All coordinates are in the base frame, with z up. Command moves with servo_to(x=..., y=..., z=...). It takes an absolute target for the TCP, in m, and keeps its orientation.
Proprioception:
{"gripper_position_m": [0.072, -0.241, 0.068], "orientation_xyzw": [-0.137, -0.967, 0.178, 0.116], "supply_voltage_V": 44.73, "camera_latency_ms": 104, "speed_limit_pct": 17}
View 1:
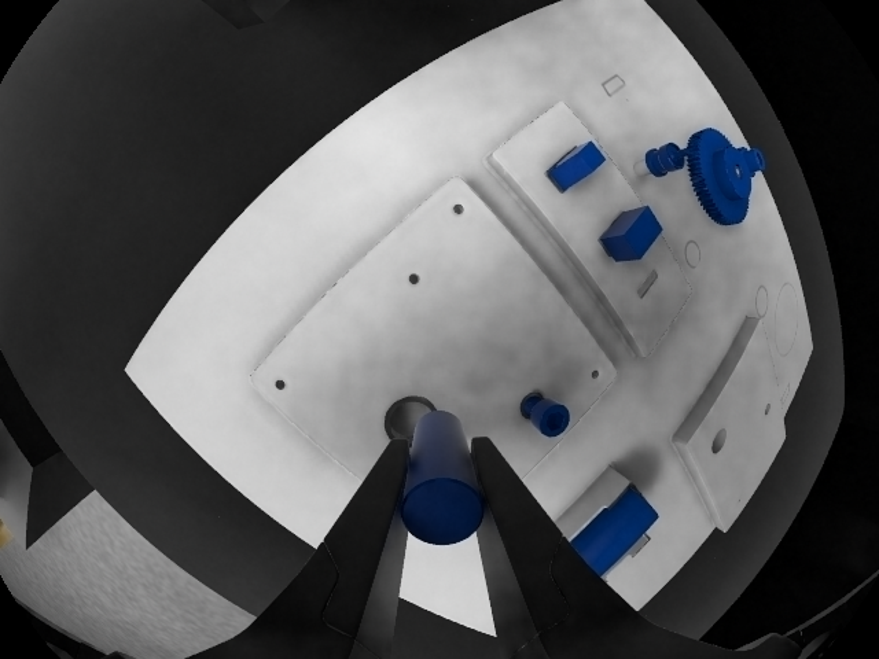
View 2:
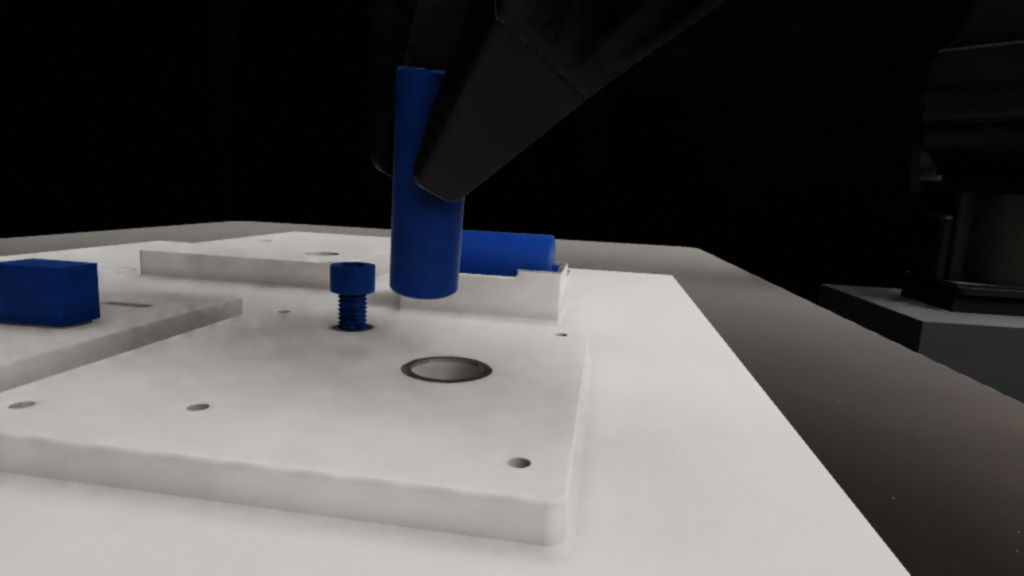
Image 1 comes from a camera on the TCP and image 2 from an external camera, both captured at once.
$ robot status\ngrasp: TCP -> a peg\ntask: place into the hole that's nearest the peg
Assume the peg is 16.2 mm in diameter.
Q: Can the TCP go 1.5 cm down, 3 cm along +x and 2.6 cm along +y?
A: servo_to(x=0.102, y=-0.215, z=0.053)
